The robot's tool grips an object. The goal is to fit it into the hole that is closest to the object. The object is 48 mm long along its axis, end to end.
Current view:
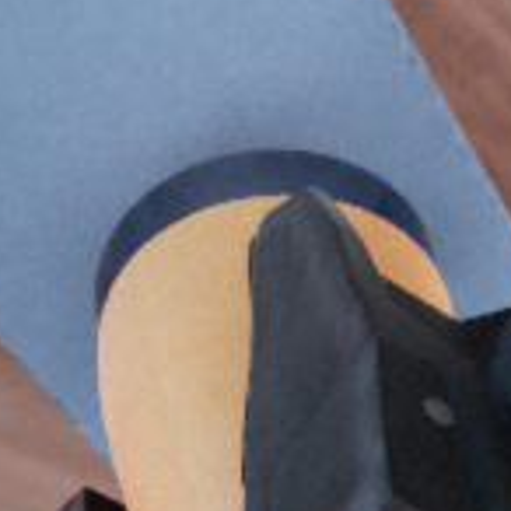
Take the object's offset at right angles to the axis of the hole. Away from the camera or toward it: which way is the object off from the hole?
toward

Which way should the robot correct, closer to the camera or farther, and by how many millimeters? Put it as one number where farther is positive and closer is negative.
+3.7 mm

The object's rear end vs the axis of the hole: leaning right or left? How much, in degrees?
Left, 1 degree

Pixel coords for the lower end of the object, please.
[275, 337]

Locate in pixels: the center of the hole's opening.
[267, 297]

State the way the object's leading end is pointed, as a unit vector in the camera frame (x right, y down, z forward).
[-0.10, -0.51, 0.86]

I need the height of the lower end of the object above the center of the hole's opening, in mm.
12.7 mm

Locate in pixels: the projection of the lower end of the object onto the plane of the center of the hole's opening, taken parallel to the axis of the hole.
[261, 270]

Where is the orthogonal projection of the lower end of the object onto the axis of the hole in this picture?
[281, 365]
